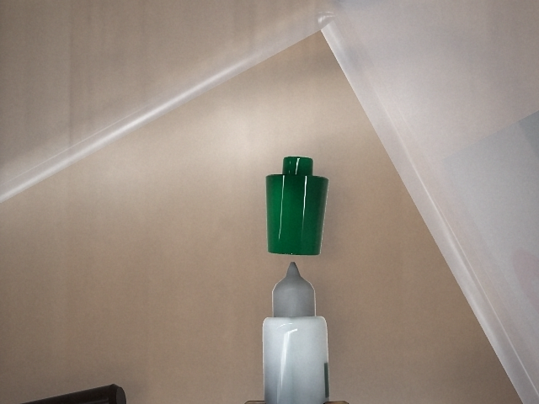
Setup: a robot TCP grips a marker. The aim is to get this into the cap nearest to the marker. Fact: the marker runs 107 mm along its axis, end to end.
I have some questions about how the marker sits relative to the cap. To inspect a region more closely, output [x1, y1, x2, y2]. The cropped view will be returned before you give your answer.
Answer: [210, 210, 400, 400]
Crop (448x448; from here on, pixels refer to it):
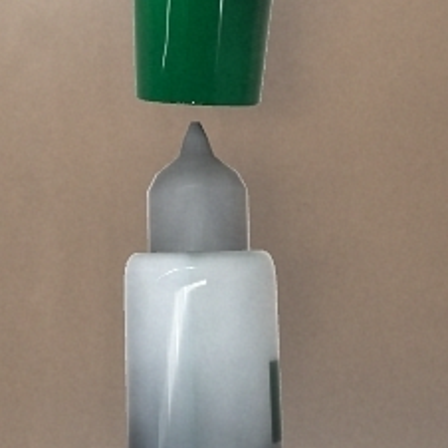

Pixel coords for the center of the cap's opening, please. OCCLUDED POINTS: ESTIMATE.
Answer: (197, 101)

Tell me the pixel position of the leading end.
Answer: (195, 122)

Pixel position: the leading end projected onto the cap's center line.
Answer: (196, 120)

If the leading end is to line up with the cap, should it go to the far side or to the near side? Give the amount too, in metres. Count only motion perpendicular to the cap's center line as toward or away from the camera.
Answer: Can't tell exactly from this view: probably between 0.0030 m to the near side and 0.0170 m to the far side. A closer look or another angle would help.

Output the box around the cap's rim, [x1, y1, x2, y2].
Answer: [141, 97, 254, 106]

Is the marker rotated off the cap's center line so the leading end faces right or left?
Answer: Left

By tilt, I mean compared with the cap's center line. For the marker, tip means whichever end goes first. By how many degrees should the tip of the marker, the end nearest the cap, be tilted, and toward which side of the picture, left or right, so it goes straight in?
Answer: 4.5° to the right

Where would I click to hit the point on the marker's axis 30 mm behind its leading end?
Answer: (203, 386)

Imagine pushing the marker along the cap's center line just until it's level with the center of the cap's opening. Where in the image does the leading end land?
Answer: (196, 102)

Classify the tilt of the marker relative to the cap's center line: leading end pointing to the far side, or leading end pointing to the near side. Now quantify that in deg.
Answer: Far side, 9.2°

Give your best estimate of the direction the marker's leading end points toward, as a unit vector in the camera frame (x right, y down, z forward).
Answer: [-0.02, -0.98, 0.20]

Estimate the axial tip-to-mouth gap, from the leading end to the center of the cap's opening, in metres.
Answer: 0.0023 m

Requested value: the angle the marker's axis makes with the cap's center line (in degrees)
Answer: 10.2°
